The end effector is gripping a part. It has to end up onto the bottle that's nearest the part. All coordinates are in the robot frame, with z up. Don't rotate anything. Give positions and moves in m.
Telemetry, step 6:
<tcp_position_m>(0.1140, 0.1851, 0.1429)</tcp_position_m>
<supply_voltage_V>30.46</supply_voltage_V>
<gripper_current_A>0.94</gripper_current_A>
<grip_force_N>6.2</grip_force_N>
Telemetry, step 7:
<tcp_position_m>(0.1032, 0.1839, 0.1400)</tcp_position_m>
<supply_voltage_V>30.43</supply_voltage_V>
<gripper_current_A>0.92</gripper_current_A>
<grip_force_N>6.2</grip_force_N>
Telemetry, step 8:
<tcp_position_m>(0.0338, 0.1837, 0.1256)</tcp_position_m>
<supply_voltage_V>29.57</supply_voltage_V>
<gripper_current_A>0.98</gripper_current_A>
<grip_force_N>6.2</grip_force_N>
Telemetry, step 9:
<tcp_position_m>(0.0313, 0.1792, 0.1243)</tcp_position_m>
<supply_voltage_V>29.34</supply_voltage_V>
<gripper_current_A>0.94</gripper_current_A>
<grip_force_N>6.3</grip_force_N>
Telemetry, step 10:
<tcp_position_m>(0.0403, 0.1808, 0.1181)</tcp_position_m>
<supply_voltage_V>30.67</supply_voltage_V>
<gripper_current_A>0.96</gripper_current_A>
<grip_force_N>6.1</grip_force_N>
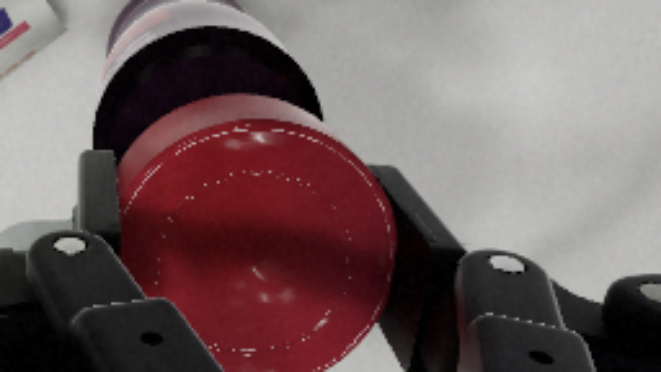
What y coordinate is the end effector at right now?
0.1808
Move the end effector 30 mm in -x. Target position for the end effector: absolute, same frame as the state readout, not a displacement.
(0.0103, 0.1808, 0.1181)
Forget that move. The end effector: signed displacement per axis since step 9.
(0.0090, 0.0016, -0.0062)
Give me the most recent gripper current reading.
0.96 A
